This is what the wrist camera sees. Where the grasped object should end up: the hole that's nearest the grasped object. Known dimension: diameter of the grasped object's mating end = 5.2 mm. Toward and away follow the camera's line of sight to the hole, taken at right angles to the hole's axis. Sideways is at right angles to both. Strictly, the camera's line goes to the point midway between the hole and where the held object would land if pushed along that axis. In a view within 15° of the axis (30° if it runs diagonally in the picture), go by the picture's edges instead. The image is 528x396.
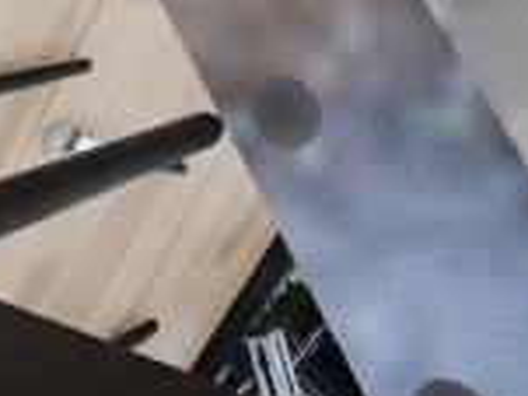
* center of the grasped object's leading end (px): (214, 125)
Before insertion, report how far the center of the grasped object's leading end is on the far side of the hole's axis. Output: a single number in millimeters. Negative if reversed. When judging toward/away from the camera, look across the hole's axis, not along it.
9.3
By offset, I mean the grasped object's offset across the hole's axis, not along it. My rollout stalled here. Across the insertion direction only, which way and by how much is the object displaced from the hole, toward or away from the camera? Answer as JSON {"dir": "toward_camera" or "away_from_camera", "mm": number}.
{"dir": "away_from_camera", "mm": 9.3}
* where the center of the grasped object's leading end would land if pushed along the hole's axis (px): (225, 121)
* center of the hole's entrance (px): (285, 113)
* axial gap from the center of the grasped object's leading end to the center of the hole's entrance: 3.0 mm
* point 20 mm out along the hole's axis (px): (209, 141)
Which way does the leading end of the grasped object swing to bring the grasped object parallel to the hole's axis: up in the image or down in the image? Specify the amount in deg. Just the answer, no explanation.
down, 1 degree
